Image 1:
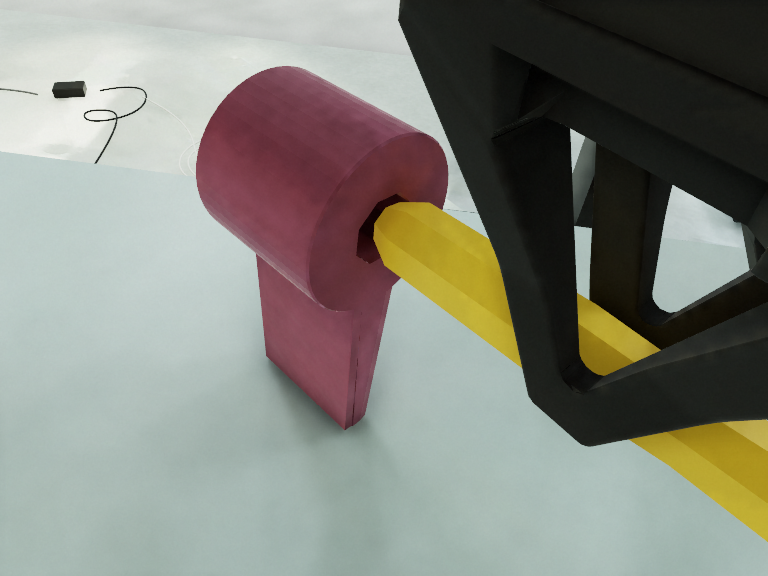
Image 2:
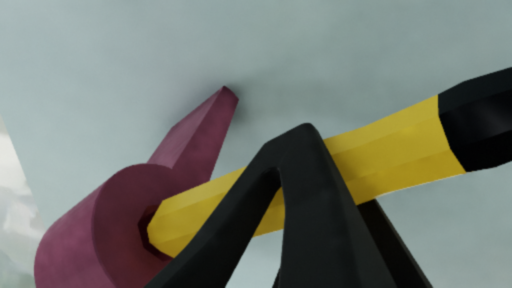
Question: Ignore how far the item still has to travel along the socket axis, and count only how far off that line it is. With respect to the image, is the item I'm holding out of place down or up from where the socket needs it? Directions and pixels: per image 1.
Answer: up

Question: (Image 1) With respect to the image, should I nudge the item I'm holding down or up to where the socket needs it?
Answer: down

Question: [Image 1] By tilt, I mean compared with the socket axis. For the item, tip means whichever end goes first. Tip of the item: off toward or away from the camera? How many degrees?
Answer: Away, 7°
